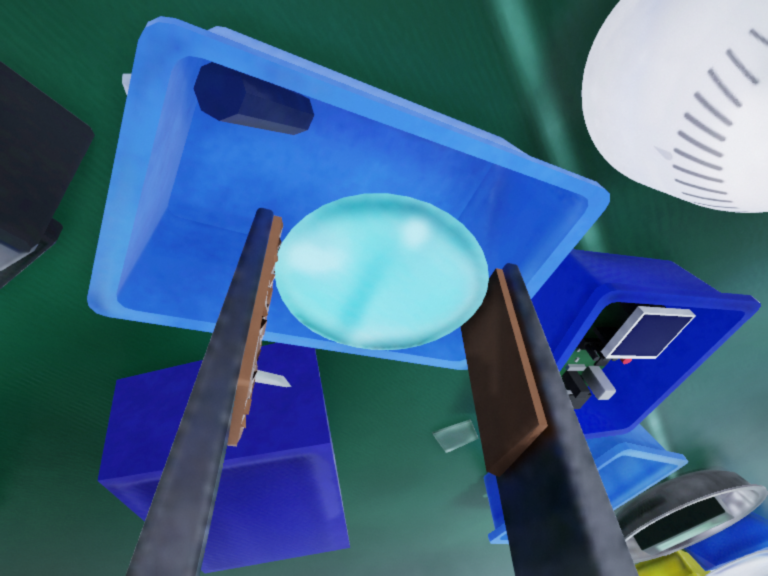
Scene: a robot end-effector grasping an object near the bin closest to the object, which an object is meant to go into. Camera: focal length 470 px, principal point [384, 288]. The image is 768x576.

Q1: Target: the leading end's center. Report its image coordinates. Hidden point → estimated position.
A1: [380, 285]

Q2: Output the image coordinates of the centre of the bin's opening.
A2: [368, 250]

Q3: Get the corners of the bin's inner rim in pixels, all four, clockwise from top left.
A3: [175, 22], [594, 202], [463, 362], [116, 305]

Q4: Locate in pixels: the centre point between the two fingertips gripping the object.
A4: [382, 274]

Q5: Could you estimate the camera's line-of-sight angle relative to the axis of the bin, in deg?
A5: 39°

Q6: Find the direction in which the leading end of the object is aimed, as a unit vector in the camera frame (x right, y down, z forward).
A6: [-0.04, -0.74, 0.67]

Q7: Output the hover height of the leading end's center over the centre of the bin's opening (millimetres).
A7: 22.5 mm

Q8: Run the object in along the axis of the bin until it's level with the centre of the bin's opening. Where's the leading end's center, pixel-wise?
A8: [364, 238]

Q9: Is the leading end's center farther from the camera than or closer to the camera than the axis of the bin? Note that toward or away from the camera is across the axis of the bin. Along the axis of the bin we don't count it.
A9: closer

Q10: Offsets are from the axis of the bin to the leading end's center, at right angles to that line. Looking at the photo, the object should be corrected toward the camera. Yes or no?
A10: No

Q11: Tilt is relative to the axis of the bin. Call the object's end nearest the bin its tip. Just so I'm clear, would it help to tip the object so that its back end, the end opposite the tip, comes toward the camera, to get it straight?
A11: Yes

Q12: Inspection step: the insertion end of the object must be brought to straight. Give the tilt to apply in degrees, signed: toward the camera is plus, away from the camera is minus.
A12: -3°

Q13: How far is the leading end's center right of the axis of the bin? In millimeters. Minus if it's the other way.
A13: 0.0

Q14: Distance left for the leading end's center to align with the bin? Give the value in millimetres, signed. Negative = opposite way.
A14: 0.0
